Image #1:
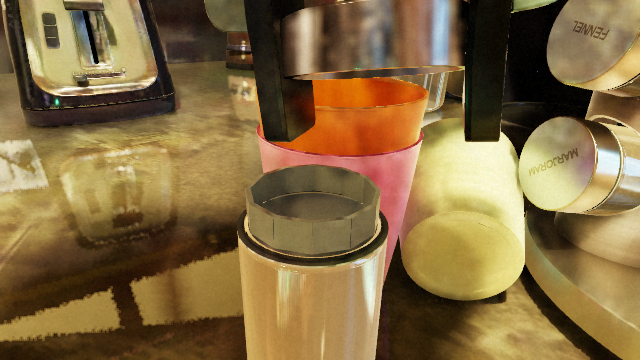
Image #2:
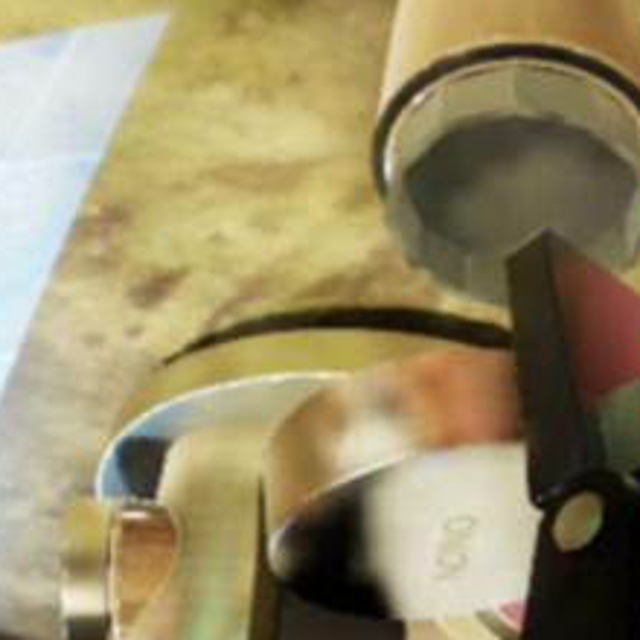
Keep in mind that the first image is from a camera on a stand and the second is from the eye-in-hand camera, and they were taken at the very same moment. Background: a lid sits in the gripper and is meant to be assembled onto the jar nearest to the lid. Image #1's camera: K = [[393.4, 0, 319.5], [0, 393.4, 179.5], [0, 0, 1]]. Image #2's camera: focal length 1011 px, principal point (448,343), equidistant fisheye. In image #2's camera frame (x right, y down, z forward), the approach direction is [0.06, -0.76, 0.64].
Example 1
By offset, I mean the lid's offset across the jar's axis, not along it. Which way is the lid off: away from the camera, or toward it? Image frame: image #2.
away
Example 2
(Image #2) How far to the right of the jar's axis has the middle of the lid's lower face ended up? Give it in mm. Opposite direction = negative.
-9
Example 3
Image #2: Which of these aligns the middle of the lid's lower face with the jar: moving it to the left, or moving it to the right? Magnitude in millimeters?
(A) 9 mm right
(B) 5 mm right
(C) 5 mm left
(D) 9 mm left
A
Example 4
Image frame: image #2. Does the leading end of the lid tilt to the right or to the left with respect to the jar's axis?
left
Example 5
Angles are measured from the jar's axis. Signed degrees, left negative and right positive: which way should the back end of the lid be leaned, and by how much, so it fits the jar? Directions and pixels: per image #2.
-12°
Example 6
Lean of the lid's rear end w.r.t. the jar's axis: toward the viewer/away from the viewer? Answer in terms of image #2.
away
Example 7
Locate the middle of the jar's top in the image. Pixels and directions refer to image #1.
(313,188)
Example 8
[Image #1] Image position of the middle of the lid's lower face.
(374,74)
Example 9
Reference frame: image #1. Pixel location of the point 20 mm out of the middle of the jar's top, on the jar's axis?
(314,118)
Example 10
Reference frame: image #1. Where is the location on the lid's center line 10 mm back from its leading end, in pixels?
(373,29)
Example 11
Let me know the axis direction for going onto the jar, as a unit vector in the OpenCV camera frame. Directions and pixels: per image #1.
[-0.02, 0.91, 0.40]
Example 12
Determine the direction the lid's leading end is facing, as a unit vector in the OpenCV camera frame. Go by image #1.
[0.05, 0.98, 0.21]
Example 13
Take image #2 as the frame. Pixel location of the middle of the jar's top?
(520,217)
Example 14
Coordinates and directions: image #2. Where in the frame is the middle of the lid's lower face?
(437,457)
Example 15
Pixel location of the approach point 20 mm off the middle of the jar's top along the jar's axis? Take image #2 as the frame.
(519,328)
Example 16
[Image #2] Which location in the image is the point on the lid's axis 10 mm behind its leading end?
(450,528)
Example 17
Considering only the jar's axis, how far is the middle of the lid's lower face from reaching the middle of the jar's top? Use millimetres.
32 mm
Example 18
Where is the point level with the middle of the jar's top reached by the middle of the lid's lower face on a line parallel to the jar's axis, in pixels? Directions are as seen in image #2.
(451,272)
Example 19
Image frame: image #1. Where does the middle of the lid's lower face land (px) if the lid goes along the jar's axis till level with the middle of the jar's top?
(366,195)
